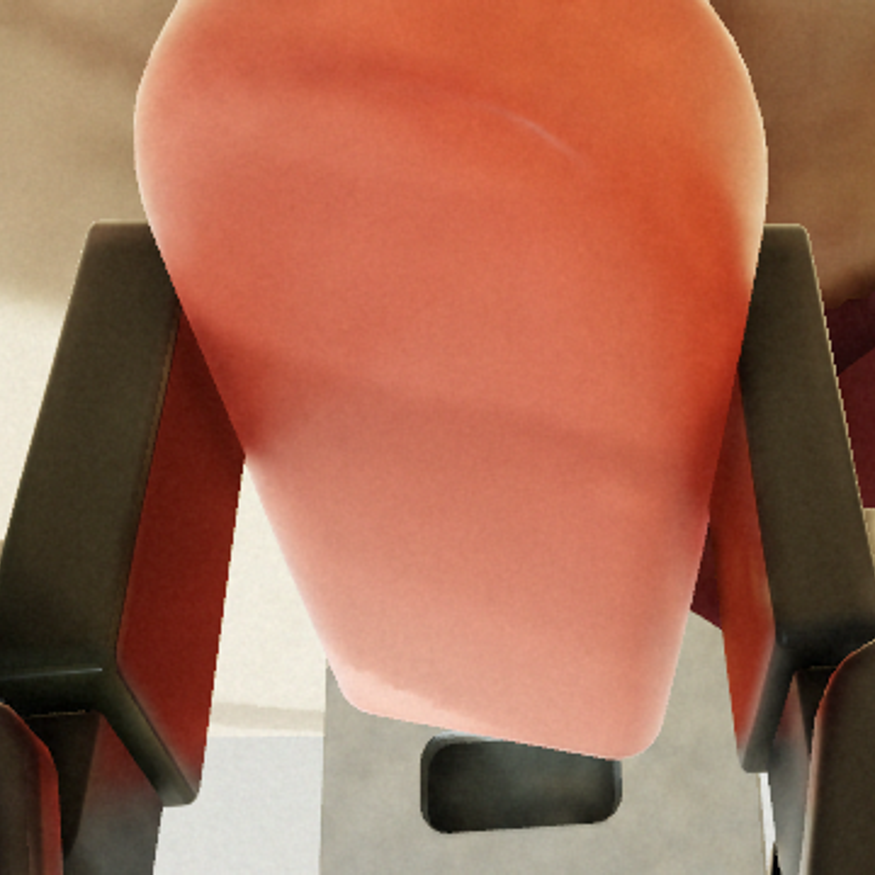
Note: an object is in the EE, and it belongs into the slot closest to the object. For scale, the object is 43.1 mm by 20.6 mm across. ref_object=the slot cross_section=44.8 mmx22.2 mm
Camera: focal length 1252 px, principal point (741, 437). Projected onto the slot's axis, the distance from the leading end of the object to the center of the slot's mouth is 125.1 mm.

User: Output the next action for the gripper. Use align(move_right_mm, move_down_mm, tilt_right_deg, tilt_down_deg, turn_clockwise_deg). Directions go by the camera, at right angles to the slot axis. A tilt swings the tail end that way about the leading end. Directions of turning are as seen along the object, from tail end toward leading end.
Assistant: align(1.8, 4.4, 2, 9, -14)
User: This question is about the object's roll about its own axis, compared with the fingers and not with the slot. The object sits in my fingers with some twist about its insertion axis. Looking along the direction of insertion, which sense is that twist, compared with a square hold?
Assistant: Clockwise
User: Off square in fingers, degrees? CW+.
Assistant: +14°
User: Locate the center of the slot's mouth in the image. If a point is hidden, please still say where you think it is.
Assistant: (522, 776)
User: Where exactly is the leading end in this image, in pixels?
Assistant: (509, 662)
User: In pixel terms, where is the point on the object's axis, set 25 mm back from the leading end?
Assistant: (503, 593)
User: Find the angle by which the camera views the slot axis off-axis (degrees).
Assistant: 5
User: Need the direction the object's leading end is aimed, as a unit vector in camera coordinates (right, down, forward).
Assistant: [-0.13, 0.48, 0.87]
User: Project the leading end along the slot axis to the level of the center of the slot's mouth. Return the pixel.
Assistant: (515, 756)
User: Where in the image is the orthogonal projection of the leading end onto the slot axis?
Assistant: (521, 696)
